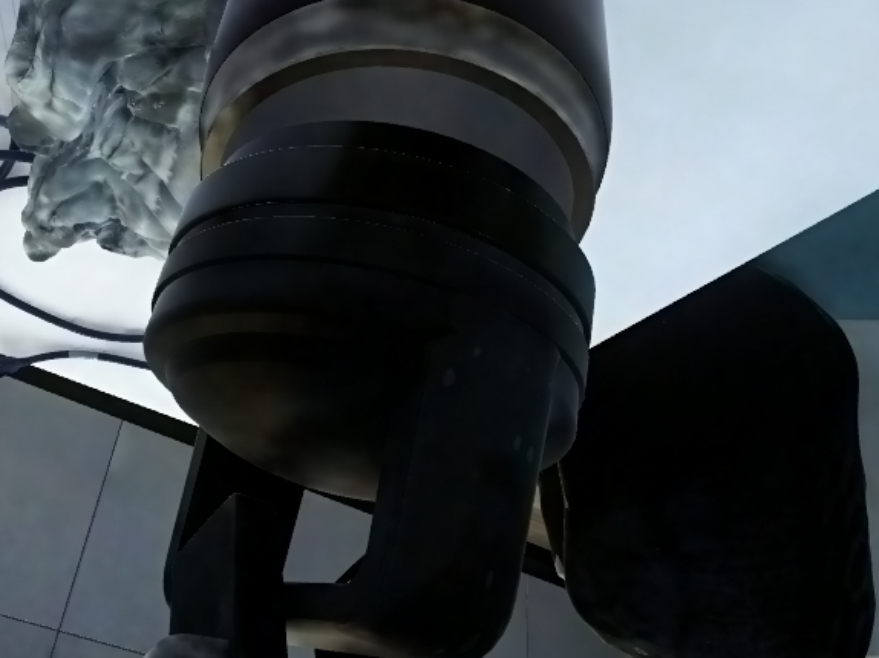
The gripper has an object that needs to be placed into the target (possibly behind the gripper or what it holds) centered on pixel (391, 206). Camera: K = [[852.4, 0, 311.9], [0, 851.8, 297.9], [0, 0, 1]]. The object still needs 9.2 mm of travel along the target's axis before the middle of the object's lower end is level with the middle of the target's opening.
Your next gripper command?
Tilt the object's back end 5 deg right and 9 deg toward the camera, pivoting on its leading end. Shift the object 1 mm away from the camera. Then push it straight in.
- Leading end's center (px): [388, 238]
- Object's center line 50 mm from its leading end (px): [332, 489]
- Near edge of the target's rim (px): [407, 66]
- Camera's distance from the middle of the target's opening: 17.3 cm
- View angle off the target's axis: 48 deg
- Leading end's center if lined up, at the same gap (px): [387, 241]
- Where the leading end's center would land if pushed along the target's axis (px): [392, 202]
